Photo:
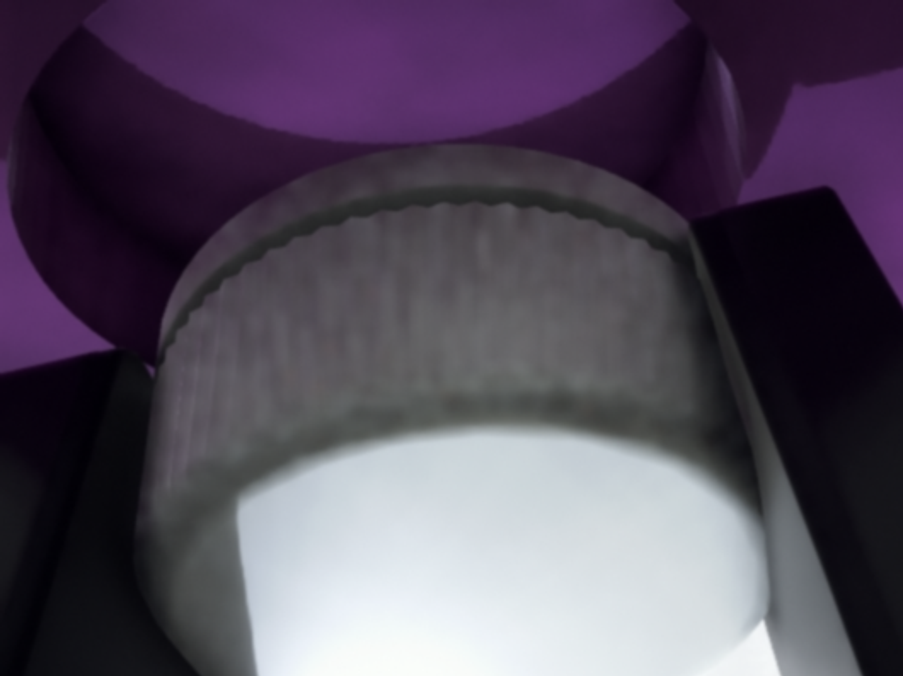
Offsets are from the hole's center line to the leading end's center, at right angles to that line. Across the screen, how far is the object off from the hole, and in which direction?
2 mm to the right

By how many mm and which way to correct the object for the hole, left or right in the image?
2 mm left

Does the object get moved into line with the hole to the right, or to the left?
left

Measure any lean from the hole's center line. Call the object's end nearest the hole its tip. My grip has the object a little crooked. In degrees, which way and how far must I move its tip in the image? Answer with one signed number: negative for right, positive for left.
3°

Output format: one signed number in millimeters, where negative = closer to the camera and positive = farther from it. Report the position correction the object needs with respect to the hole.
-6

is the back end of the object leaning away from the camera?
no

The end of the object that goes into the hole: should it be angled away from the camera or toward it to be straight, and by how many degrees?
Toward the camera, 10°

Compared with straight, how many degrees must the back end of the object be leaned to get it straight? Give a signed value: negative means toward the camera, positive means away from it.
+10°
